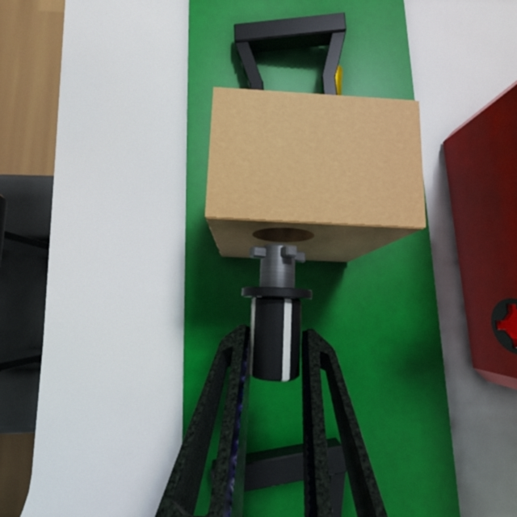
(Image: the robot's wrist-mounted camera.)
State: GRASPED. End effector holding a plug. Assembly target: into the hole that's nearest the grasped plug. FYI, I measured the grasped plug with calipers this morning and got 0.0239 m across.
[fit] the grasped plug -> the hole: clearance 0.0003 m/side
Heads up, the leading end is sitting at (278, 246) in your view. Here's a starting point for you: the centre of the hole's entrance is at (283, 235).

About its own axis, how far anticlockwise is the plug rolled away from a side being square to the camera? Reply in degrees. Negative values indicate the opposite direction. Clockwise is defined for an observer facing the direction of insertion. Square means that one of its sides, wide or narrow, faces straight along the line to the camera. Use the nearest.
19

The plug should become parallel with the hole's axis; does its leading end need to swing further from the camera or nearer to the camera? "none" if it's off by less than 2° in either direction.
none

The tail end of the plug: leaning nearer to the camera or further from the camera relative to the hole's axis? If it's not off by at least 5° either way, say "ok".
ok

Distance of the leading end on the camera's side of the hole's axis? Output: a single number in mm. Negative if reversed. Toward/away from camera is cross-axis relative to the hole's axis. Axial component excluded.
13.3

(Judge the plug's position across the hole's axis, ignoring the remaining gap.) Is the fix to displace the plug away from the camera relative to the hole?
Yes

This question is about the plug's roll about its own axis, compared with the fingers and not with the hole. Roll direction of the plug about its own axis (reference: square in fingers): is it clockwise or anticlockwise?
anticlockwise

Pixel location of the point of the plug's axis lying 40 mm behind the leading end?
(274, 363)

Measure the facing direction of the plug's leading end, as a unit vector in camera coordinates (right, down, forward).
[0.04, -0.99, 0.15]

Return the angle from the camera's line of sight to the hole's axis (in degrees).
76°

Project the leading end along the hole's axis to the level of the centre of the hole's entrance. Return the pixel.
(278, 226)

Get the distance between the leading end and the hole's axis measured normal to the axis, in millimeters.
13.4 mm
